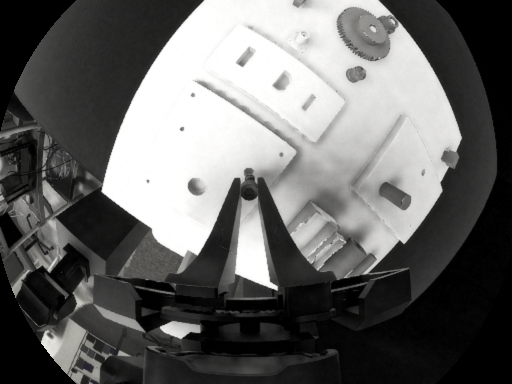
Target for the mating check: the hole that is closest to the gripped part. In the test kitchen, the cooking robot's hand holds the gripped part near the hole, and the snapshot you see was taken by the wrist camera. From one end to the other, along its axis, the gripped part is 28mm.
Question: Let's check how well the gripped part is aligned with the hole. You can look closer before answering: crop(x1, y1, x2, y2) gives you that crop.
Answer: crop(190, 110, 290, 210)
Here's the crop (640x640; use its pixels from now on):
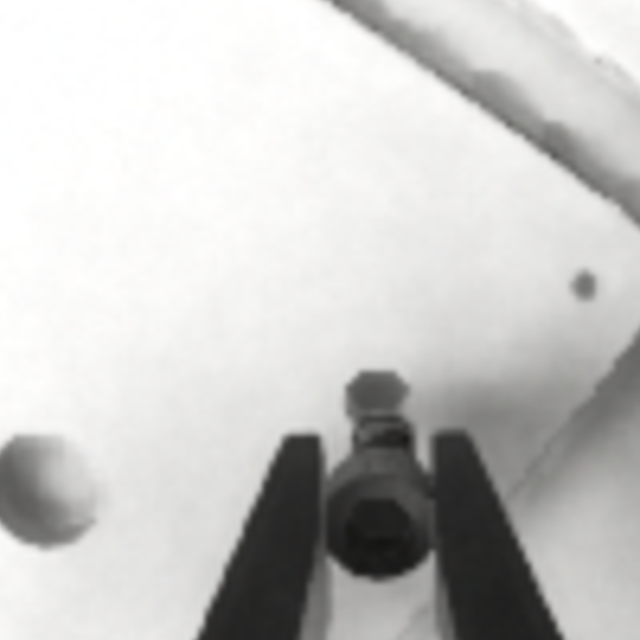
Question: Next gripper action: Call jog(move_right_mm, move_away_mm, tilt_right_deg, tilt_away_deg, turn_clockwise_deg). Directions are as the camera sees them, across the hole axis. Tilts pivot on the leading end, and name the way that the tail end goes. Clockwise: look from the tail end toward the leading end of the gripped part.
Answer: jog(-0.4, -2.6, 2, -2, 0)
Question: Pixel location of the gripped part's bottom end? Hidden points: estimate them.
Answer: (382, 438)
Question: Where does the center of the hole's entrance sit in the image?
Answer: (377, 401)
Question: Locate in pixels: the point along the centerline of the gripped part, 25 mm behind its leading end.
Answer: (379, 516)
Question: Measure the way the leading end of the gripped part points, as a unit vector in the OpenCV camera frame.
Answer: [-0.02, -0.41, 0.91]
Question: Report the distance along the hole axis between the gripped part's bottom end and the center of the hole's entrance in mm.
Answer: Unclear at this size: about 2 to 19 mm. A closer look would settle it.
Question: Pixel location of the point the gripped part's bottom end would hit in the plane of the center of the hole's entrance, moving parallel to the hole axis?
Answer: (381, 419)
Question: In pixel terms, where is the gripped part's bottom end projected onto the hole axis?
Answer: (378, 418)
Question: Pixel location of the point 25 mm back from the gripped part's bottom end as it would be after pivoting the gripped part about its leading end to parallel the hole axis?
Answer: (385, 508)
